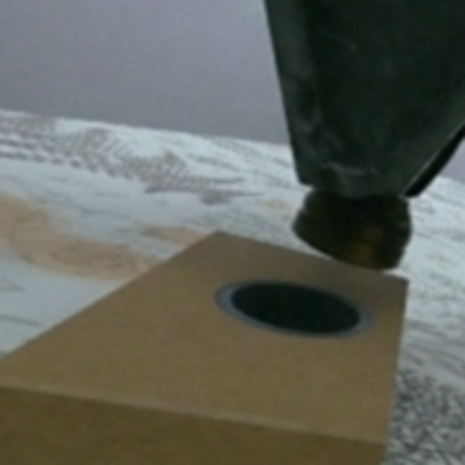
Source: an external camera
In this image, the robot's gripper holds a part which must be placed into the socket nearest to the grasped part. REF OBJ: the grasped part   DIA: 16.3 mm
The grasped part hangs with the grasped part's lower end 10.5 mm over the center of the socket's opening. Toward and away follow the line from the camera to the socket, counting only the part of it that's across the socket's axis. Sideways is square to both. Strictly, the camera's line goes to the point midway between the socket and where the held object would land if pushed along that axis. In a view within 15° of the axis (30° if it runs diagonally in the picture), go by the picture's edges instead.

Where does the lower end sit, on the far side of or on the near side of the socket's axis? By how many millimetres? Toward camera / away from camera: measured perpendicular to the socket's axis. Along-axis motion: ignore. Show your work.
Lower end at (346, 247), socket at (298, 307)
Gap along the axis ≈ 10.5 mm
Pushed straight in, it lands at (327, 309)
Its miss has a component of 3.1 px to the far side
Scale that way ≈ 2.41 px/mm
Offset = 3.1 / 2.41 = 1.3 mm
Final answer: far side, 1.3 mm
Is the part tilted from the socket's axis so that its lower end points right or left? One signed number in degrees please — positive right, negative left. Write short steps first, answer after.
Lower end at (346, 247)
10 mm back along its center line: (373, 189)
If it were straight, that would be at (365, 186)
The difference has a component of 8.8 px right
At about 7.23 px/mm, that's 8.8 / 7.23 = 1.2 mm
Its rear end leans asin(1.2 / 10) = 7° that way, so its lower end points left
Final answer: -7
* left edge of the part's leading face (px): (289, 226)
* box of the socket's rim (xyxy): [230, 284, 360, 332]
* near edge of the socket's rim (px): (290, 329)
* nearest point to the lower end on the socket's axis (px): (317, 242)
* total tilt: 7 deg
